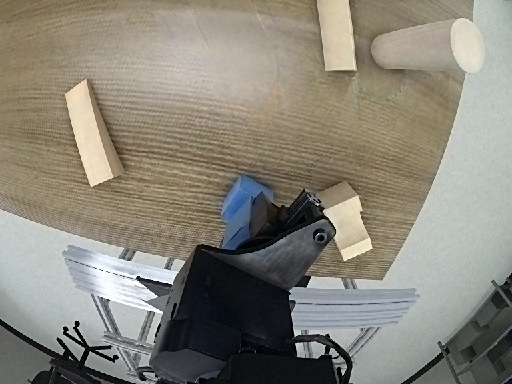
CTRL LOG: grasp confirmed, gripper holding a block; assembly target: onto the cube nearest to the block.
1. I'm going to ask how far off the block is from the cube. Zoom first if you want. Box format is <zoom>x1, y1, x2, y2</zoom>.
<zoom>180, 140, 310, 270</zoom>
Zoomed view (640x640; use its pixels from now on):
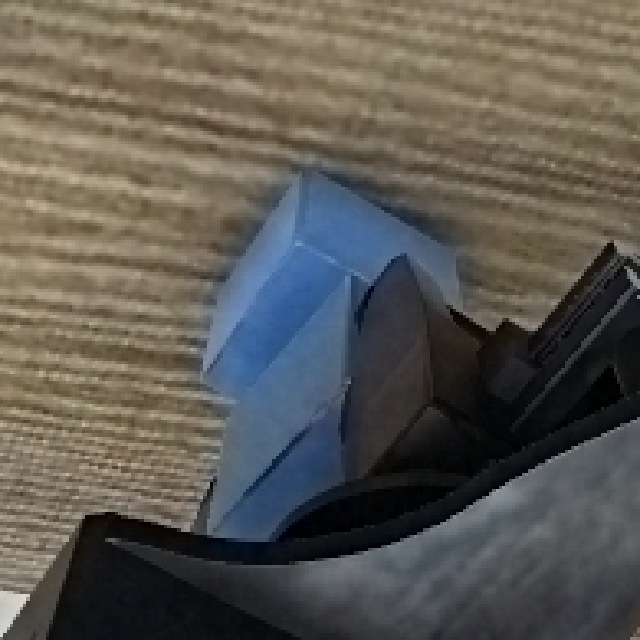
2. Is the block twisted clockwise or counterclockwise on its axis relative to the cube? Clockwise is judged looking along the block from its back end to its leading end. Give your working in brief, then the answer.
Across its leading end, its midline runs from (285,343) to (444,452)
Matched to the cube, that would run from (279,351) to (450,445)
So it's rolled about 6° clockwise
So: clockwise
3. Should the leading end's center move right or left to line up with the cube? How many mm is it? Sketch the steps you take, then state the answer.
Leading end at (366,400), cube at (331,360)
Gap along the axis ≈ 10.7 mm
Pushed straight on, it lands at (366,361)
Its miss has a component of 34.9 px right
Scale that way ≈ 6.63 px/mm
Offset = 34.9 / 6.63 = 5.3 mm
So: 5.3 mm left
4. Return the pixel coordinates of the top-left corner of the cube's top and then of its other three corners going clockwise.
(295,235), (470,335), (364,470), (196,383)
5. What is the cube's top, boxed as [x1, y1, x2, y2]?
[196, 235, 470, 470]
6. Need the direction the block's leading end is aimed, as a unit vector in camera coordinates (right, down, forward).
[0.00, -0.42, 0.91]
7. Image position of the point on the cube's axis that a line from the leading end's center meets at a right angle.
(330,398)
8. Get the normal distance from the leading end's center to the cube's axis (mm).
5.3
